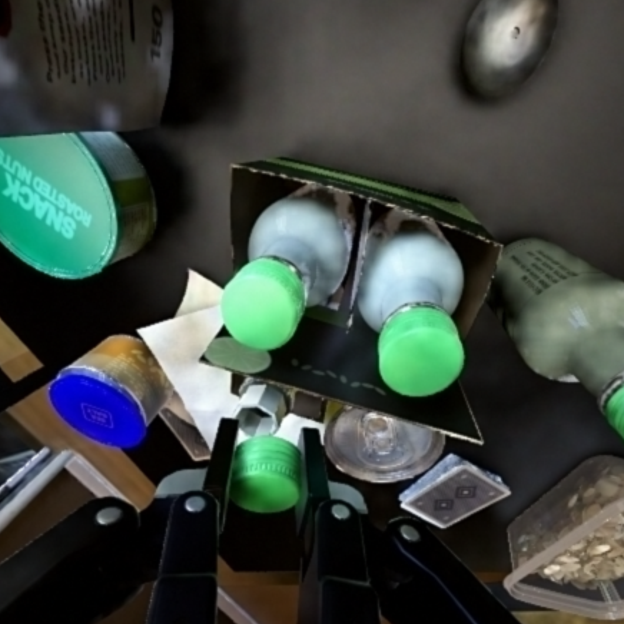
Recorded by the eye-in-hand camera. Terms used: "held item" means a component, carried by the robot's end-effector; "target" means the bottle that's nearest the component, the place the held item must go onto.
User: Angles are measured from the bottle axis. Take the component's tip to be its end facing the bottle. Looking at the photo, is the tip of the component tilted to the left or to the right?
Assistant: To the left.
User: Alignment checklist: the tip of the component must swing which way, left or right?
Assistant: right
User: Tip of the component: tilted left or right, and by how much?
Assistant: Left by 13°
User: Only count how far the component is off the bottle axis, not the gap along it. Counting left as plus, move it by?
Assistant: 9 mm
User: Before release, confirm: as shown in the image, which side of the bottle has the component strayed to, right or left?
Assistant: Right
